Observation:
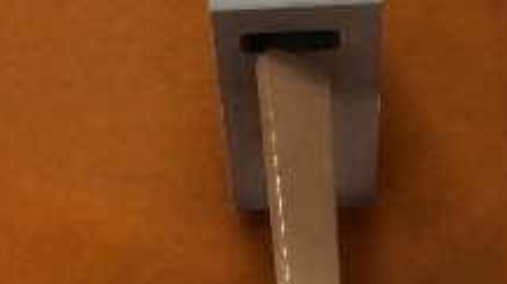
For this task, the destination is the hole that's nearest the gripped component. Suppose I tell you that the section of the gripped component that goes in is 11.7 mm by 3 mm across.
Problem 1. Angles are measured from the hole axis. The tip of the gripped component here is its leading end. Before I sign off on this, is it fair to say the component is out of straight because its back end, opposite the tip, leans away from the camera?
No
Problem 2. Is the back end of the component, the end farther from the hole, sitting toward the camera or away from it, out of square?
Toward the camera
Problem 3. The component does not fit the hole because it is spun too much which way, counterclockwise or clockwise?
clockwise
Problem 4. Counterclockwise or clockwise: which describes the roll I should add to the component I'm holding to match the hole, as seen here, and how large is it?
Counterclockwise, 28°.
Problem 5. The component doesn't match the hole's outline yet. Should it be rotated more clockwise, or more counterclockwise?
It should be rotated more counterclockwise.
